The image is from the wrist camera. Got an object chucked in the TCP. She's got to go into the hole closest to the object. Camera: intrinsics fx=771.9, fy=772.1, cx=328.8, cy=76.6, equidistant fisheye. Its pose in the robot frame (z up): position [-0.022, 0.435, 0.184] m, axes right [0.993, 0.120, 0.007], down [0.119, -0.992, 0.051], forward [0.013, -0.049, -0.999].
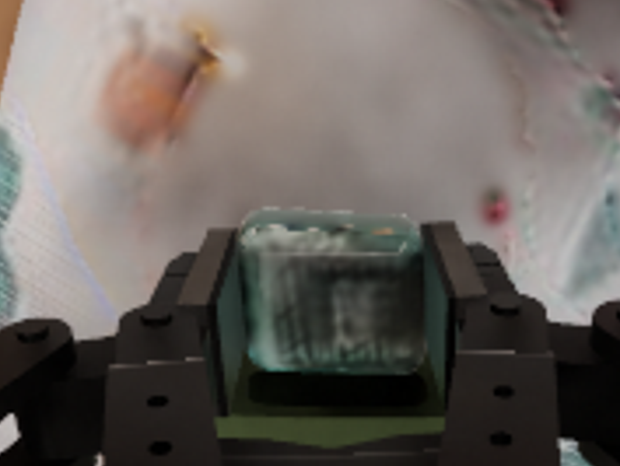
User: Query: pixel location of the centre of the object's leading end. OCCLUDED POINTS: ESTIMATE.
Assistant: (335, 361)

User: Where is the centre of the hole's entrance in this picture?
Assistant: (337, 387)

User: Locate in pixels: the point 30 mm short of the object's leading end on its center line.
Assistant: (340, 226)

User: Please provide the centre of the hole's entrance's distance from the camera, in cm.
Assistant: 16.5 cm

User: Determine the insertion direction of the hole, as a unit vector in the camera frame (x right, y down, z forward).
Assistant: [-0.02, 1.00, 0.05]

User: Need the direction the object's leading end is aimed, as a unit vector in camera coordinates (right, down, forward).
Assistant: [-0.02, 0.99, 0.15]

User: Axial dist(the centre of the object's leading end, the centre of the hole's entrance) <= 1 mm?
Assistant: No

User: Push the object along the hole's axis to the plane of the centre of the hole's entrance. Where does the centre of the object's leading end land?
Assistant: (335, 387)

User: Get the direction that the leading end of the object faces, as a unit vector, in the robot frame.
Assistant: [0.10, -0.99, -0.10]

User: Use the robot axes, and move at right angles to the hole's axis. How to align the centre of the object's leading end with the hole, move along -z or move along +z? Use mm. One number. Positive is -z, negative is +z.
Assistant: 0

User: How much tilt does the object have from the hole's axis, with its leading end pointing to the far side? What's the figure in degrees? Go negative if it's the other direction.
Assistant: 6

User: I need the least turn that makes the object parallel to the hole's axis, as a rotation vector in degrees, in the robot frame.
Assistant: [-6, -1, 0]

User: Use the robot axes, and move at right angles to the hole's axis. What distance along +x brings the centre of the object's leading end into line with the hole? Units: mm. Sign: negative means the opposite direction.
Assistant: 0
